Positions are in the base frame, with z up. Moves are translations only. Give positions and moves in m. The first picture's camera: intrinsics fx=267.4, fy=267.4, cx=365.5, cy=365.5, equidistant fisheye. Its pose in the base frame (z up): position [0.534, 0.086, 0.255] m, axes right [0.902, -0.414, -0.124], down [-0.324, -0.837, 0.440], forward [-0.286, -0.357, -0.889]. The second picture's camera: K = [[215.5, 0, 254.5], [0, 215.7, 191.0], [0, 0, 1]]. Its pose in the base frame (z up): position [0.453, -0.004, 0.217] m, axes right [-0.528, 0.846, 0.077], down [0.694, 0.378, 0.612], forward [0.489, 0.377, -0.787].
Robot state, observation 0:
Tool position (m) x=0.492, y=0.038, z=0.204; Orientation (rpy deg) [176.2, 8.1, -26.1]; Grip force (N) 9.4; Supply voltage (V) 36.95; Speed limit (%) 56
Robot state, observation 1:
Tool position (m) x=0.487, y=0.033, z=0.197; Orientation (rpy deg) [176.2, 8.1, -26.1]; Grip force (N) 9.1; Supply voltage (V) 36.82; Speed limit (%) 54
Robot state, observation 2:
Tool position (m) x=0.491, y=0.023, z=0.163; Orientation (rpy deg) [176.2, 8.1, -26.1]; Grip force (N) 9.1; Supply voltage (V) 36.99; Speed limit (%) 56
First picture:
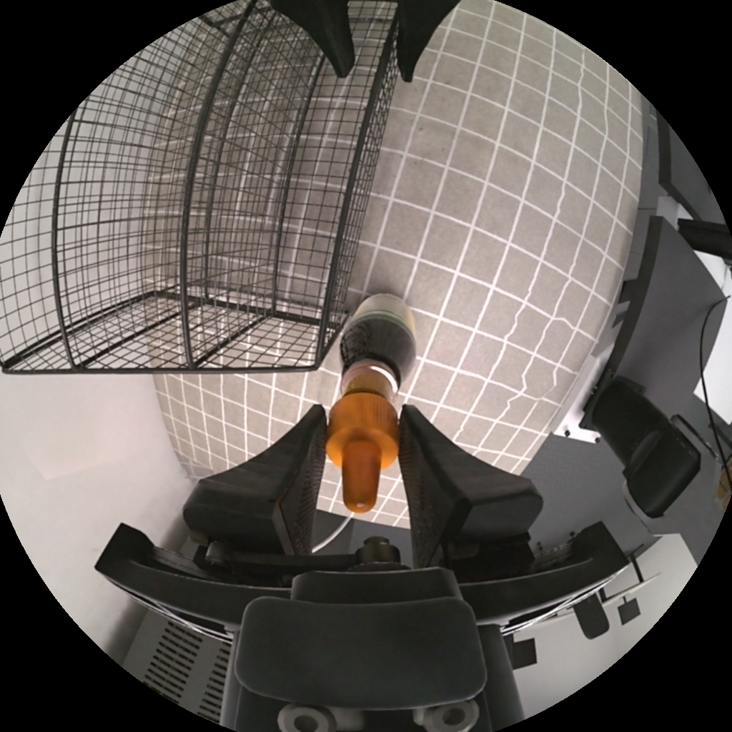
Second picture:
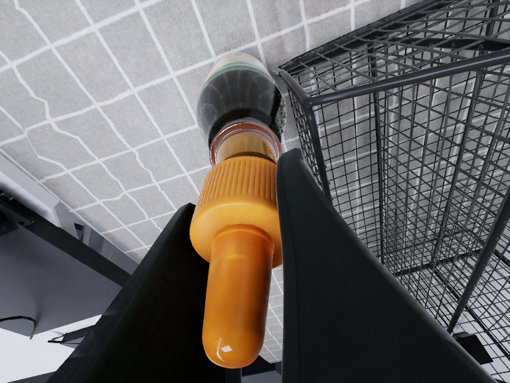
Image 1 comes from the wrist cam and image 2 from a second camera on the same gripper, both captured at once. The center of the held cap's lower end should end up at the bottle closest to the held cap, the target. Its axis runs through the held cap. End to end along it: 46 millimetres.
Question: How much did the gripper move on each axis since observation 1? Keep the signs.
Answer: x=0.004, y=-0.010, z=-0.034

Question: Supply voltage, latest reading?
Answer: 36.99 V

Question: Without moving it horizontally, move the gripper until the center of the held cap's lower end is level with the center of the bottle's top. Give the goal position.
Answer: x=0.491, y=0.023, z=0.155

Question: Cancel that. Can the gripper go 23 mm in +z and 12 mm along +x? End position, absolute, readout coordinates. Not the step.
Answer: x=0.503, y=0.023, z=0.186
